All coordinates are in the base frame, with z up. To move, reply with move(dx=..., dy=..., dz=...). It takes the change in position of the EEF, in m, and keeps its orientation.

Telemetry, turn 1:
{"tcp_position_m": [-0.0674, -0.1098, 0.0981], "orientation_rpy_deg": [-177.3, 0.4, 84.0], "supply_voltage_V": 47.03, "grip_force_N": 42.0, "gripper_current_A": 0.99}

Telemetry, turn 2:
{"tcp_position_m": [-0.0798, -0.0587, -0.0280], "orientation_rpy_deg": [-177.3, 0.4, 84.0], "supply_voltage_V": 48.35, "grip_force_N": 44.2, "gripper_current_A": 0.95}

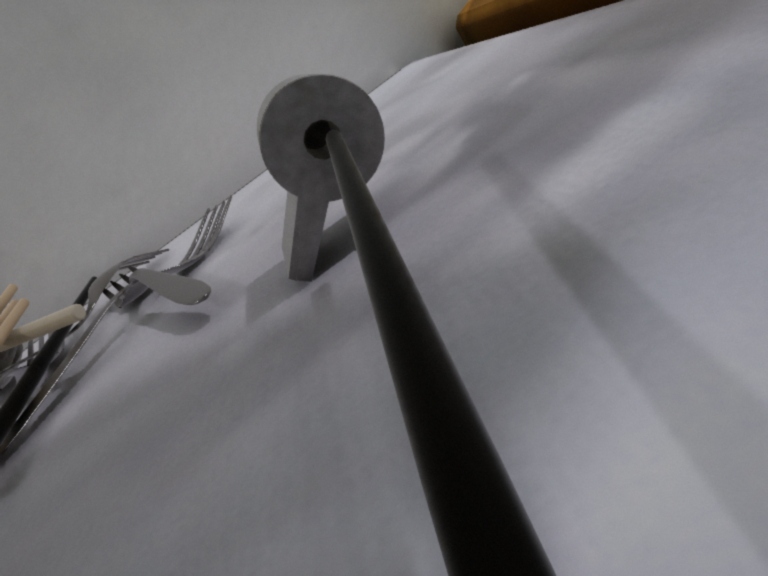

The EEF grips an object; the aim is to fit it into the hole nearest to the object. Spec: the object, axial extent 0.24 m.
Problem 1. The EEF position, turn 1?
[-0.0674, -0.1098, 0.0981]
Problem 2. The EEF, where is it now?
[-0.0798, -0.0587, -0.0280]
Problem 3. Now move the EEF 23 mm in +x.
move(dx=0.0230, dy=0.0000, dz=0.0000)
